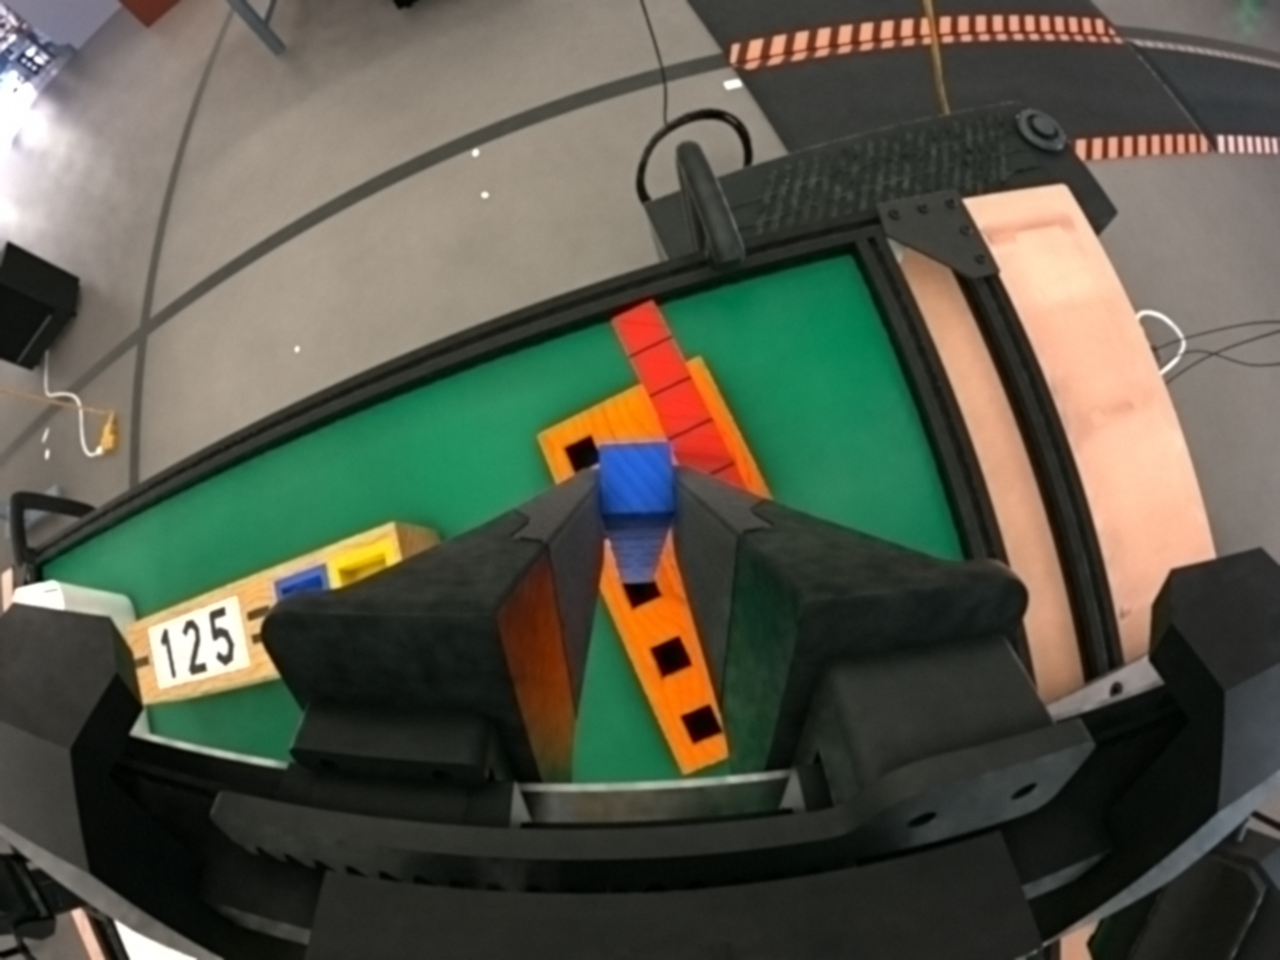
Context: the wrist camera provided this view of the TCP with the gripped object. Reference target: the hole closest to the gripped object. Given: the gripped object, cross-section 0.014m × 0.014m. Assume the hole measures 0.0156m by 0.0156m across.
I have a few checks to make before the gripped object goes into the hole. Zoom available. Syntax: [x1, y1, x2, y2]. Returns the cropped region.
[570, 500, 700, 630]
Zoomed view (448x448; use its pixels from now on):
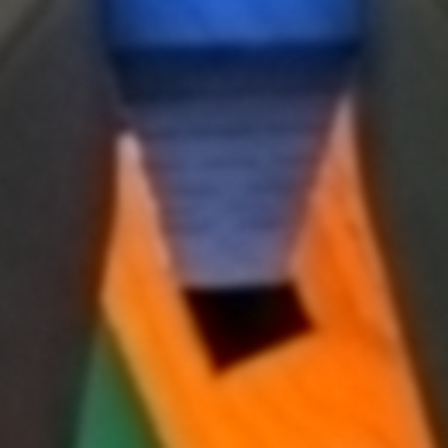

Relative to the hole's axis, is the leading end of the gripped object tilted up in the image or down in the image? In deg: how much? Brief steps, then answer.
Leading end at [228, 227]
50 mm back along its center line: [228, 166]
If it were straight, that would be at [137, 213]
The difference has a component of 47.2 px up in the image
At about 10.19 px/mm, that's 47.2 / 10.19 = 4.6 mm
Its rear end leans asin(4.6 / 50) = 5° that way, so its leading end points down in the image
So: 5° down

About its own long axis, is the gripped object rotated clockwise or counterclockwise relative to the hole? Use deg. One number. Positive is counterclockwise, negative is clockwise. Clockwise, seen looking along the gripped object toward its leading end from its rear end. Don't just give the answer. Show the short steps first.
Across its leading end, its midline runs from [170, 230] to [285, 224]
Matched to the hole, that would run from [175, 250] to [280, 205]
So it's rolled about 21° clockwise
So: -21

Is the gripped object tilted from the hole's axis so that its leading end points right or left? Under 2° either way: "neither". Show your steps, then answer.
Leading end at [228, 227]
50 mm back along its center line: [228, 166]
If it were straight, that would be at [137, 213]
The difference has a component of 89.0 px right
At about 10.03 px/mm, that's 89.0 / 10.03 = 8.9 mm
Its rear end leans asin(8.9 / 50) = 10° that way, so its leading end points left
So: Left

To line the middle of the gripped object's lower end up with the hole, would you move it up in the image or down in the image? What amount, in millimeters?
9.5 mm down

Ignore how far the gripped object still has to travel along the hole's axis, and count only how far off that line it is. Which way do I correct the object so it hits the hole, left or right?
left

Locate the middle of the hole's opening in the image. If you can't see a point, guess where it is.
[242, 302]

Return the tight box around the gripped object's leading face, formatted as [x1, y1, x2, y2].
[168, 168, 288, 287]

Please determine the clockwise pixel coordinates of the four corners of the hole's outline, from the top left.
[165, 272], [272, 224], [320, 332], [212, 380]

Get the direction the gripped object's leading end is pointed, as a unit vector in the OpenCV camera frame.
[-0.01, 0.26, 0.96]

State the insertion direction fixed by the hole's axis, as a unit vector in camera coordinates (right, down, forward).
[0.17, 0.17, 0.97]

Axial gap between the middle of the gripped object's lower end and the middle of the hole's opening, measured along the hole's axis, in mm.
Can't tell exactly when looking along the axis: probably 21 to 50 mm. A look from the side would settle it.

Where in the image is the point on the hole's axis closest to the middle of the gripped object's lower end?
[196, 305]

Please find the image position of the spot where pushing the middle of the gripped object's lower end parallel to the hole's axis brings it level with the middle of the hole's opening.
[270, 233]
